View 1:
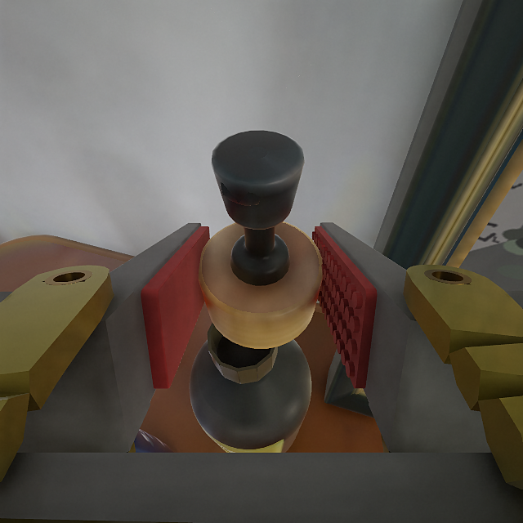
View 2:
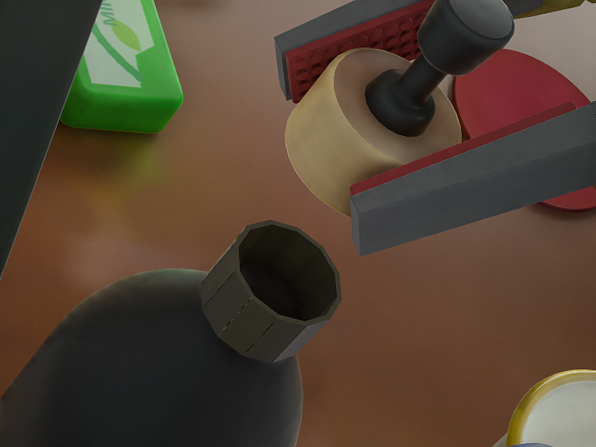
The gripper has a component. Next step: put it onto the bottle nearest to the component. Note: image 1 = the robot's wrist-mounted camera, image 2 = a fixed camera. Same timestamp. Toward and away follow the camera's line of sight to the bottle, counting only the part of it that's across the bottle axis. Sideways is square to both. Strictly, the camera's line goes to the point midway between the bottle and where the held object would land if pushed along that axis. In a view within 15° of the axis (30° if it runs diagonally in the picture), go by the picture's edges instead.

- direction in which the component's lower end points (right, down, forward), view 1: [0.01, 0.61, 0.79]
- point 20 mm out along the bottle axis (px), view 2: (327, 228)
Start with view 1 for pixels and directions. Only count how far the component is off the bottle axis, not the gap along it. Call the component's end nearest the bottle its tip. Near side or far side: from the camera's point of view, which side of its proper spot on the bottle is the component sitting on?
Near side
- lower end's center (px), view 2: (350, 162)
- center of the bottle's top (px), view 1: (242, 335)
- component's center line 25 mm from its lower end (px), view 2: (403, 99)
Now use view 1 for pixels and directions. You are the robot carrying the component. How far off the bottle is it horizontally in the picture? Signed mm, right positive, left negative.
+9.1 mm
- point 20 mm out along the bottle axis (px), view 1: (238, 314)
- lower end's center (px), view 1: (261, 299)
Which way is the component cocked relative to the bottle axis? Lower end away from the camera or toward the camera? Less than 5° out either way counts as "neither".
neither
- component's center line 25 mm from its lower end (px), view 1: (260, 254)
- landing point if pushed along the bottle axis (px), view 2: (280, 240)
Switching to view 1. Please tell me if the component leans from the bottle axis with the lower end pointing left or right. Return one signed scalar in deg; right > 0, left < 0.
-1
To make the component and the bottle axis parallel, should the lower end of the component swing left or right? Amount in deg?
1° right
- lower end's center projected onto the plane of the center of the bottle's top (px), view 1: (263, 339)
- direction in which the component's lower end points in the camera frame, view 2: [-0.48, 0.56, 0.67]
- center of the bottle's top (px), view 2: (288, 272)
